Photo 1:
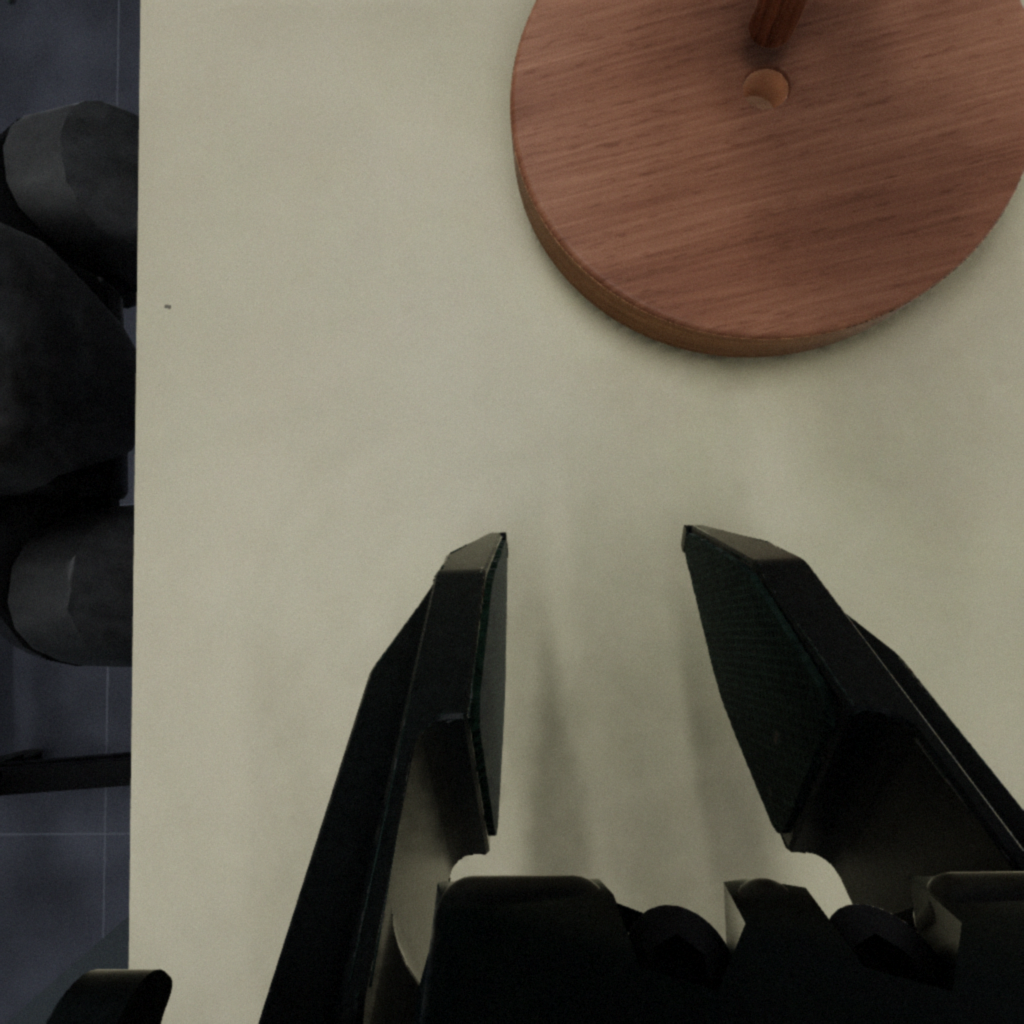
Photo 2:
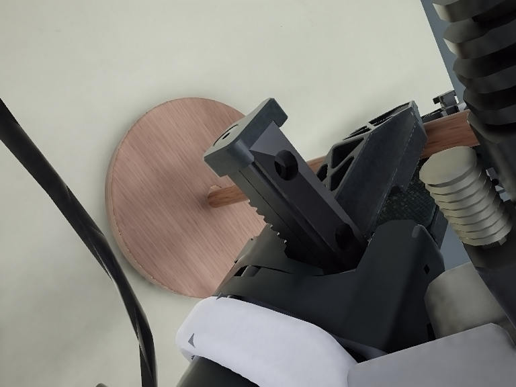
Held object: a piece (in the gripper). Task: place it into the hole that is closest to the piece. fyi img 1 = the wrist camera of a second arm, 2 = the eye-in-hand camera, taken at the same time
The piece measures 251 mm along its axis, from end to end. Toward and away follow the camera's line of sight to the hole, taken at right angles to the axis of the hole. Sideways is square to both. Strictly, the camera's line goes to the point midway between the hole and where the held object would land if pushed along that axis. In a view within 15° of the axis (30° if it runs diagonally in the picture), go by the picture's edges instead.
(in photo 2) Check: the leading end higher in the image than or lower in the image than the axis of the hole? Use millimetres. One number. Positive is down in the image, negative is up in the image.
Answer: +3.5
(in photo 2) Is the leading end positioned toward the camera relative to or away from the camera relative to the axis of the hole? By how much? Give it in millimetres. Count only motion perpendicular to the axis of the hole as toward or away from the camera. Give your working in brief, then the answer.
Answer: Photo 2: leading end at [214, 199], hole at [216, 194]
Photo 1: leading end at [770, 29], hole at [766, 86]
Let g be the gap along the axis, d the offset away from photo 2's camera, and s the offset downward in photo 2
s ≈ 3.5 mm
In photo 2 it looks -2.4 mm out along the axis: 0.54 g + 0.84 d - 0.01 s = -2.4
In photo 1 it looks 10.8 mm out along the axis: 0.71 g - 0.68 d - 0.19 s = 10.8
Solving: g = 8.3 mm, d = -8.2 mm
=> toward, 8.2 mm
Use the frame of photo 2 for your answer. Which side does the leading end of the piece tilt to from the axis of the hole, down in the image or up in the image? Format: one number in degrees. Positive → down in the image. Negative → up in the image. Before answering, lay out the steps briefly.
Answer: Leading end at [214, 199]
50 mm back along its center line: [257, 187]
If it were straight, that would be at [259, 186]
The difference has a component of 0.5 px down in the image
At about 1.73 px/mm, that's 0.5 / 1.73 = 0.3 mm
Its back end leans asin(0.3 / 50) = 0° that way
=> 0
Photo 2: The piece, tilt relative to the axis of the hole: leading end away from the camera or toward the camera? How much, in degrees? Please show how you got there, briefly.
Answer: Leading end at [214, 199]
50 mm back along its center line: [257, 187]
If it were straight, that would be at [259, 186]
The difference has a component of 1.5 px toward the camera
At about 1.33 px/mm, that's 1.5 / 1.33 = 1.1 mm
Its back end leans asin(1.1 / 50) = 1° that way, so its leading end points away from the camera
=> away, 1°
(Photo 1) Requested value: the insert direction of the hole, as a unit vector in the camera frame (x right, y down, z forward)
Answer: [0.07, 0.07, 0.99]
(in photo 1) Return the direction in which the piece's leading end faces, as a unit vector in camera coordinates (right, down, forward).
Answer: [0.07, 0.10, 0.99]
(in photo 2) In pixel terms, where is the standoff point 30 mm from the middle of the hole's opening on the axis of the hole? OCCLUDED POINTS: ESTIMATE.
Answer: [240, 186]
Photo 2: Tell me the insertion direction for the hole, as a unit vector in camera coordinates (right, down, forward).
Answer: [-0.61, 0.16, 0.77]
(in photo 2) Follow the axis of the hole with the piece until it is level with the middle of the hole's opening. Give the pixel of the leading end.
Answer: [208, 201]
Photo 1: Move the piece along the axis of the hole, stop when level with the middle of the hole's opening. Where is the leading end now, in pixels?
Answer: [758, 58]
